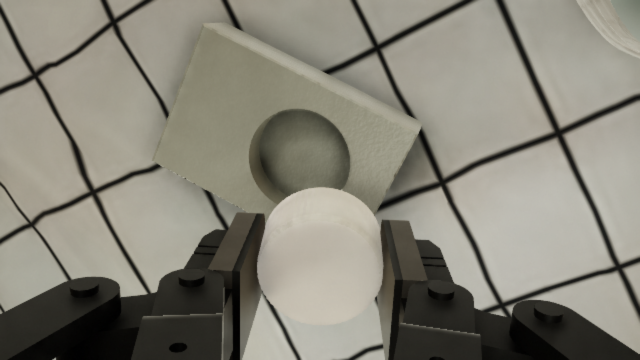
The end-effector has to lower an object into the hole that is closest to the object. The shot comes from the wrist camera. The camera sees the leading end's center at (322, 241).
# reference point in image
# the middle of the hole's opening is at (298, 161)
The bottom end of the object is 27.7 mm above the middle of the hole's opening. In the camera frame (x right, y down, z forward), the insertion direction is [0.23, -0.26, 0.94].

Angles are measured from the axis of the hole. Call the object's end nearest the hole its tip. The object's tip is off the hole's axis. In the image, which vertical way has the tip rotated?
Up
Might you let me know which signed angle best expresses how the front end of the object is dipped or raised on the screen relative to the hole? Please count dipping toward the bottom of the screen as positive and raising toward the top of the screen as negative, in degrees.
-6.1°
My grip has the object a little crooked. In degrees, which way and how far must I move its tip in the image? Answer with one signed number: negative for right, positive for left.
-10.8°
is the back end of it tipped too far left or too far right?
right
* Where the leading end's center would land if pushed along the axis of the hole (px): (342, 209)
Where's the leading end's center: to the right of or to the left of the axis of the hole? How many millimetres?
14 mm right
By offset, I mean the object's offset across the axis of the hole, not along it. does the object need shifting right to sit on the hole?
no
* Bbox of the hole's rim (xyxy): [248, 108, 350, 211]
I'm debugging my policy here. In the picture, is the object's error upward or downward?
Downward
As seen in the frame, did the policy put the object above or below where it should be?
Below
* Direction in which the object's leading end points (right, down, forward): [0.04, -0.37, 0.93]
